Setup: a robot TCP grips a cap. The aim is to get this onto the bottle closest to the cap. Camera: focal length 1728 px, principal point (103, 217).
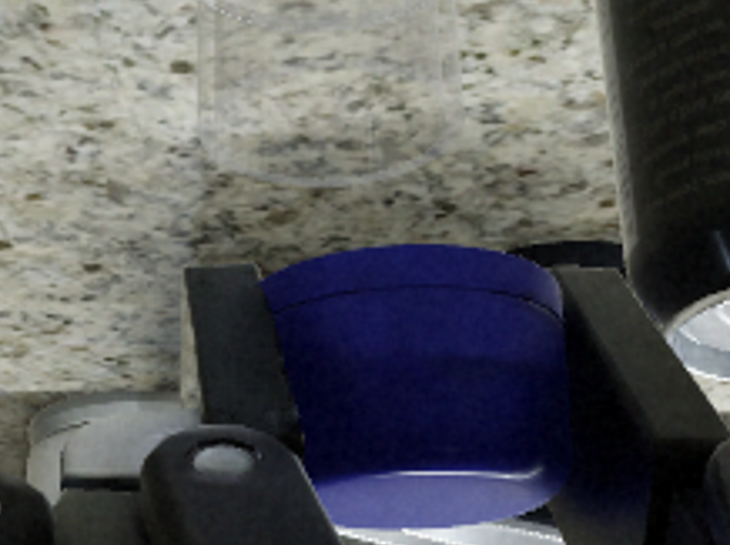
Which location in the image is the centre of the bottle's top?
(329, 127)

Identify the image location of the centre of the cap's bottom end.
(399, 299)

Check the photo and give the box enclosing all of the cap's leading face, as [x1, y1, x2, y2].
[244, 242, 559, 347]

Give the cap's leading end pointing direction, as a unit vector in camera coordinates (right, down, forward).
[0.01, -0.92, 0.38]

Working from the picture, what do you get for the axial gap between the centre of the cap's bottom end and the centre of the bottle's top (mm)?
14.0

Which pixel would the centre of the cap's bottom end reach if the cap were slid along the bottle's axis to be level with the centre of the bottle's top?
(392, 170)

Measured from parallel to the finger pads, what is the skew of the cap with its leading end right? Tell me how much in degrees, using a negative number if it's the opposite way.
0

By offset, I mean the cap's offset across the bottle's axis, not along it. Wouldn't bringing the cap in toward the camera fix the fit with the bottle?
Yes

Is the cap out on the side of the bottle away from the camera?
Yes

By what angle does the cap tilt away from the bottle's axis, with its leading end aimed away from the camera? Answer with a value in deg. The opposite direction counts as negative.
-3

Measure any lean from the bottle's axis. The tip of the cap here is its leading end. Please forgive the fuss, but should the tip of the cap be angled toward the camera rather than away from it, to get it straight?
No

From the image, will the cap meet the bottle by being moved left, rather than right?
Yes

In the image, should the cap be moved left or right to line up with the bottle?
Left

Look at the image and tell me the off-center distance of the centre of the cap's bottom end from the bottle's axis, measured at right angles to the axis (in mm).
11.2
